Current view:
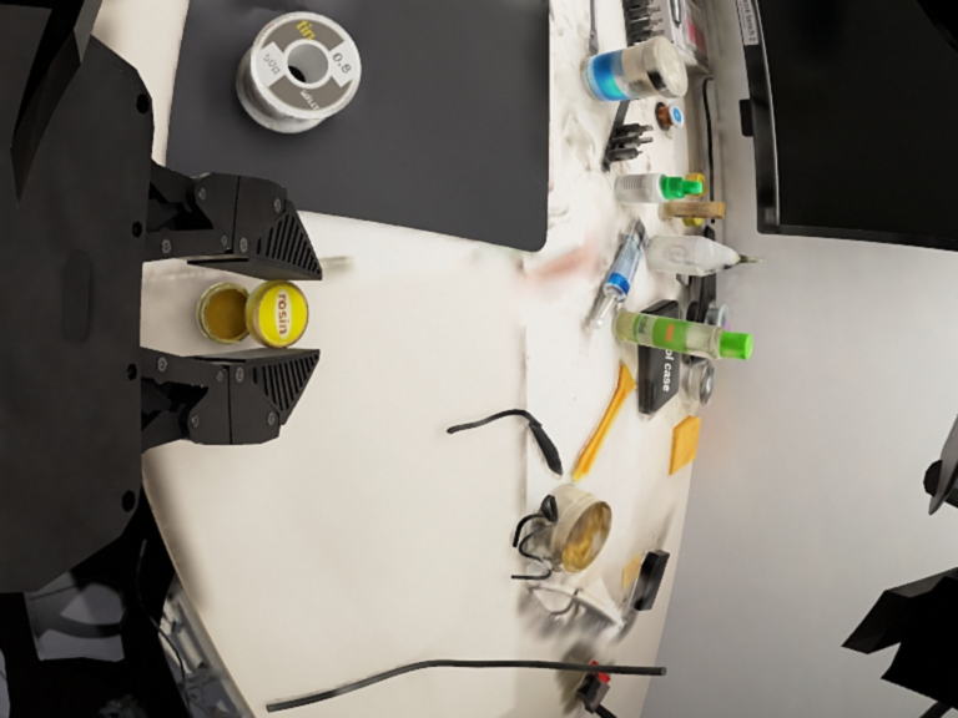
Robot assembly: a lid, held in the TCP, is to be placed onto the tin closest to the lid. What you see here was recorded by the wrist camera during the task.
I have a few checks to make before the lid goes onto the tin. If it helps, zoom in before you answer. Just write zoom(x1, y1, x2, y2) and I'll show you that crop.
zoom(150, 220, 330, 400)
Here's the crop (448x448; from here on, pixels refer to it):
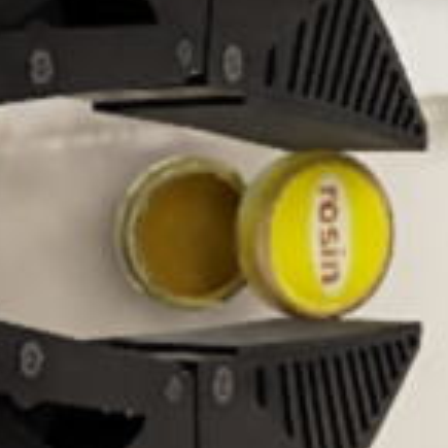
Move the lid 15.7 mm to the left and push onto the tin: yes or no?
No. Tilt the lid's tail end 15° to the left and 3° toward the bottom of the picture, pivoting on its leading end. Then make that move, and push it straight on.
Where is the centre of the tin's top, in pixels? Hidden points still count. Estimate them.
[200, 236]
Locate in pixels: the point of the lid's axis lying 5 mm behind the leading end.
[321, 234]
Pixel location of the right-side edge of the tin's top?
[266, 229]
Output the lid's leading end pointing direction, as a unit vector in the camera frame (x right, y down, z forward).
[-0.83, -0.07, 0.56]
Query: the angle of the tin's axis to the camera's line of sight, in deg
13°
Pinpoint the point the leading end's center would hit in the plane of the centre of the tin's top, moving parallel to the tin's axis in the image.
[277, 227]
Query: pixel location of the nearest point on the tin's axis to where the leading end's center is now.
[223, 245]
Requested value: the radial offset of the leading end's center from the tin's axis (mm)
15.7 mm
